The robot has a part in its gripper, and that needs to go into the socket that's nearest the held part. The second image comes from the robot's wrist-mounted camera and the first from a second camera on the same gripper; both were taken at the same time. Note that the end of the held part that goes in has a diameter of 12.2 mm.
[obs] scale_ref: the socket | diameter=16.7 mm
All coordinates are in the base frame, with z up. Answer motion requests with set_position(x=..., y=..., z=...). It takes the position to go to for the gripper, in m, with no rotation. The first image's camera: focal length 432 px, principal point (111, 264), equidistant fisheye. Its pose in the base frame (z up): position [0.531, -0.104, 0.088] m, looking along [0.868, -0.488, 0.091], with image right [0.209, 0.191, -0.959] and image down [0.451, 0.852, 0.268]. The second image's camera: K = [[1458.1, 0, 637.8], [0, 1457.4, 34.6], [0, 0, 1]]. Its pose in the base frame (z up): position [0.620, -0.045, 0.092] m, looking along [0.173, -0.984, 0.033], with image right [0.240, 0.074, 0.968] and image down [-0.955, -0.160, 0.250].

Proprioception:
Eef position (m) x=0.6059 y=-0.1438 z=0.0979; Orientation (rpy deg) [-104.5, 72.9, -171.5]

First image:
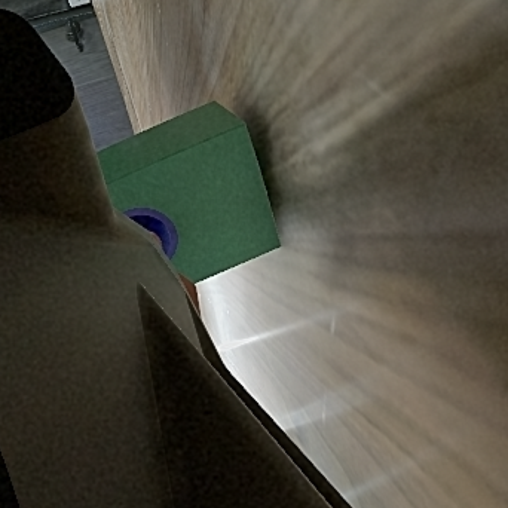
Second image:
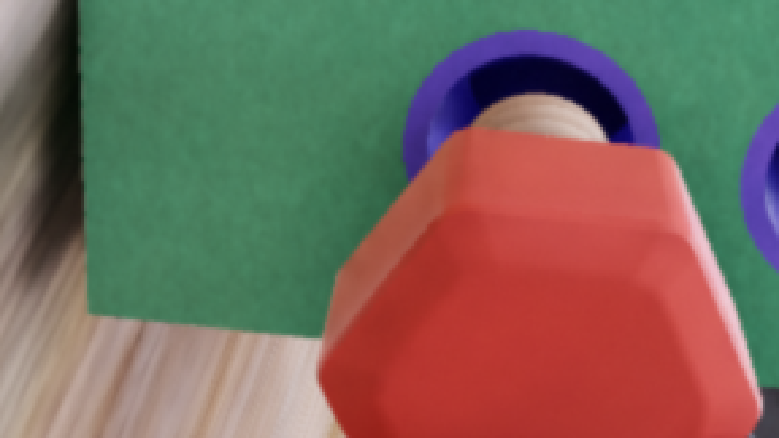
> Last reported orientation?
[-104.5, 72.9, -171.5]
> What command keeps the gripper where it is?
set_position(x=0.6059, y=-0.1438, z=0.0979)
